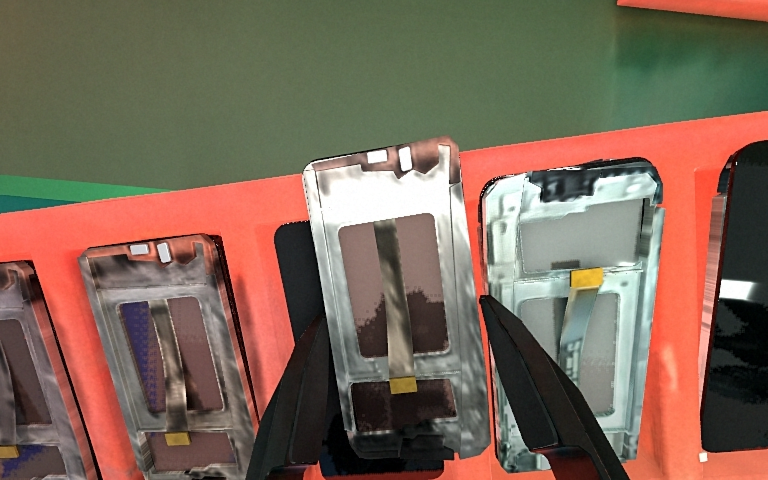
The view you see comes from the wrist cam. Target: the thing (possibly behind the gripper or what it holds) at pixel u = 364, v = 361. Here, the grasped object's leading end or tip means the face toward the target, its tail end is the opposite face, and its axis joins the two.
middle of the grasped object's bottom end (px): (400, 312)
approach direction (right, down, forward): [0.05, -0.16, 0.99]
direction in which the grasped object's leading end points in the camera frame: [0.05, -0.13, 0.99]
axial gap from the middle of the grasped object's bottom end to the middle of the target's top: 3 mm
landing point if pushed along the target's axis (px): (400, 309)
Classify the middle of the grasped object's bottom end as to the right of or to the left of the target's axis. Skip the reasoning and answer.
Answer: right
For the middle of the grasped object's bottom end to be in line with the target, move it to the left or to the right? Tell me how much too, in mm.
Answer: left, 16 mm
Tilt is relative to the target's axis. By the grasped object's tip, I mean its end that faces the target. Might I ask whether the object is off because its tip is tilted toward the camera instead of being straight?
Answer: No
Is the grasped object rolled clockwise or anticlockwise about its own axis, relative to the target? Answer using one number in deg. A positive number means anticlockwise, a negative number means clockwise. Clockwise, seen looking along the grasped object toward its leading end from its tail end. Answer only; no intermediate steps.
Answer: 1
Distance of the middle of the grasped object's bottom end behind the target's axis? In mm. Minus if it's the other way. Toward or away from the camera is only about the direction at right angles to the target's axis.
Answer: -32
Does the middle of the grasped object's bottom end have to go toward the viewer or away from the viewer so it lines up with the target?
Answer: away
